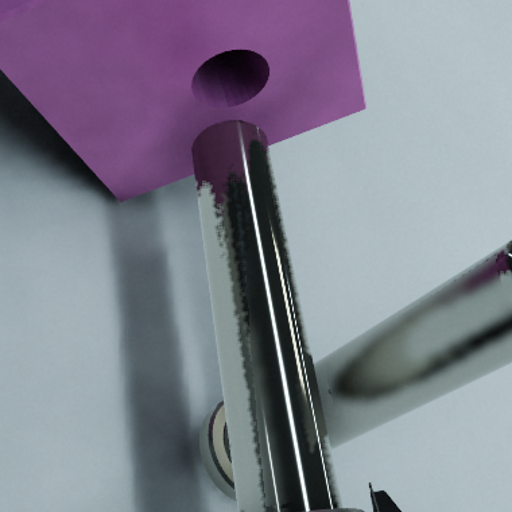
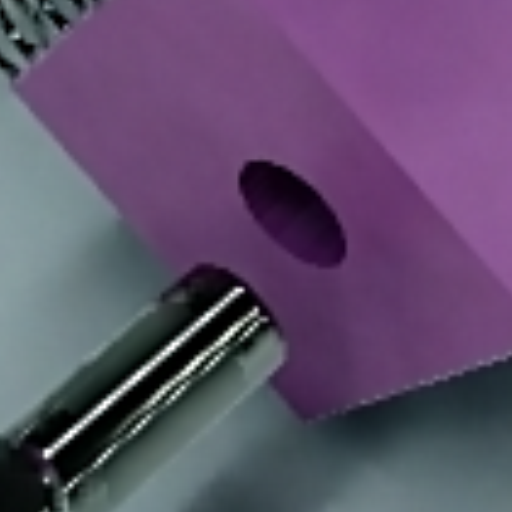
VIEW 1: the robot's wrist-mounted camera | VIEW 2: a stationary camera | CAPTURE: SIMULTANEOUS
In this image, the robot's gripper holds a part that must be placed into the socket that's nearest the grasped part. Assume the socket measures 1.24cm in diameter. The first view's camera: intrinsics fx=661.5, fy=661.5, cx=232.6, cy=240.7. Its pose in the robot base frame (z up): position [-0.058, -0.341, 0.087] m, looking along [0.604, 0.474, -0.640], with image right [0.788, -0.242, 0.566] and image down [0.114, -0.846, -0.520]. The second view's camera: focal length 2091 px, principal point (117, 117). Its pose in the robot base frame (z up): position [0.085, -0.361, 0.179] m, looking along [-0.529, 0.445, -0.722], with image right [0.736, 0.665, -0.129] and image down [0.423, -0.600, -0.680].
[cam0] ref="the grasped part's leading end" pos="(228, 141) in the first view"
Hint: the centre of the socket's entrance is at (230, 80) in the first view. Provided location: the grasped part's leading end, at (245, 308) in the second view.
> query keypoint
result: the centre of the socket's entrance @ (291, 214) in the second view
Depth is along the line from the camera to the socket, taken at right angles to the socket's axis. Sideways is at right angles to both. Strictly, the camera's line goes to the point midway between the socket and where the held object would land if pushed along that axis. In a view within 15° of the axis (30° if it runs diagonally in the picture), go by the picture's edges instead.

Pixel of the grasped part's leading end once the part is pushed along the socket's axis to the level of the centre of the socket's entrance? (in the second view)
(301, 252)
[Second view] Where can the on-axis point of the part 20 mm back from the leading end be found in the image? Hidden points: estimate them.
(82, 450)
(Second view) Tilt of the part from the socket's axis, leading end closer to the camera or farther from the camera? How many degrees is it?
closer, 5°
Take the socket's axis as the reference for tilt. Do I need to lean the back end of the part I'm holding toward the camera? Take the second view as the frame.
Yes.
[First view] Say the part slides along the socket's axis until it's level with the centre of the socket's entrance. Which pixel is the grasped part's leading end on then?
(216, 102)
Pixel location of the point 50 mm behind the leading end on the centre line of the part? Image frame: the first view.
(285, 478)
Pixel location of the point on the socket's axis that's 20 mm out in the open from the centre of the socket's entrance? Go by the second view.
(146, 358)
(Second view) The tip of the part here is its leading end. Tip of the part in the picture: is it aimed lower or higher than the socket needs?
lower
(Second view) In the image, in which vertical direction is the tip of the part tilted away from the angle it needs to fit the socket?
Down
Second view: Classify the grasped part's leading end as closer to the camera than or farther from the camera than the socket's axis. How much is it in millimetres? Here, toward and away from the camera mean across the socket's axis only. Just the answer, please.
farther, 4.0 mm
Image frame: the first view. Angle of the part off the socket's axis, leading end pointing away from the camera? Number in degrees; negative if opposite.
3
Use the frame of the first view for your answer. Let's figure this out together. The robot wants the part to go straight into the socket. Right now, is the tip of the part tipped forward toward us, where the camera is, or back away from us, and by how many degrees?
Back away from us, 3 degrees.
